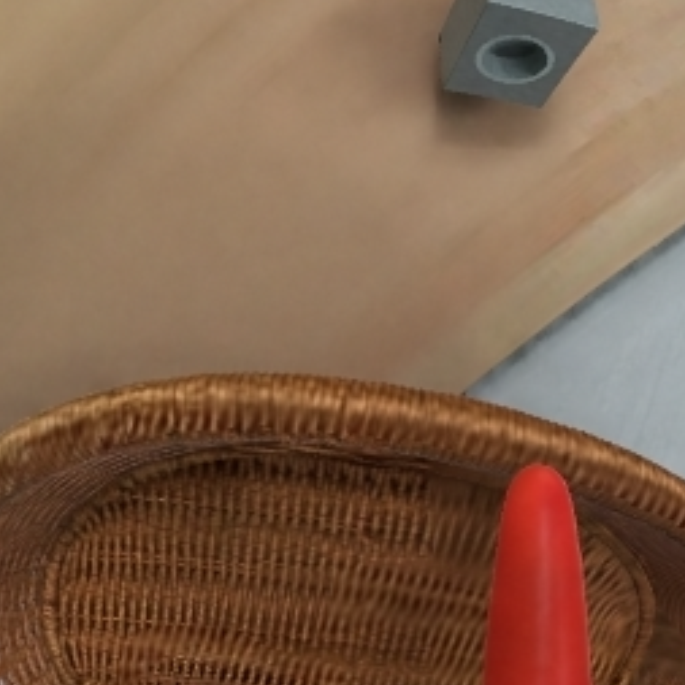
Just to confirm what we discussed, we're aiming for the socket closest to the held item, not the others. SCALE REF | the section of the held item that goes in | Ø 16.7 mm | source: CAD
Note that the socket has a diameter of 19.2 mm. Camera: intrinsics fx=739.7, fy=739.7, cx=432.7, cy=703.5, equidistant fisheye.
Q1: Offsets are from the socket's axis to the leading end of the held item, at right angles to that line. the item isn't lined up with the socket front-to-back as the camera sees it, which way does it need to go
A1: forward, toward the camera
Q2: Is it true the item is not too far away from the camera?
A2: No
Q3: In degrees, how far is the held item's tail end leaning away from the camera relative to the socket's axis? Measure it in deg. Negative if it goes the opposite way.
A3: +9
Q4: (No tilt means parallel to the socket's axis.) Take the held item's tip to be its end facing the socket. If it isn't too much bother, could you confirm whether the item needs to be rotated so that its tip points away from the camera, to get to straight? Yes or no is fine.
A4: Yes
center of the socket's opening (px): [514, 60]
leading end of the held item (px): [537, 464]
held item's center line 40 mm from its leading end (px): [541, 627]
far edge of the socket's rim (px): [516, 79]
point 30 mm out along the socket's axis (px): [522, 131]
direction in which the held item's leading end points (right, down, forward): [-0.04, -0.97, -0.25]
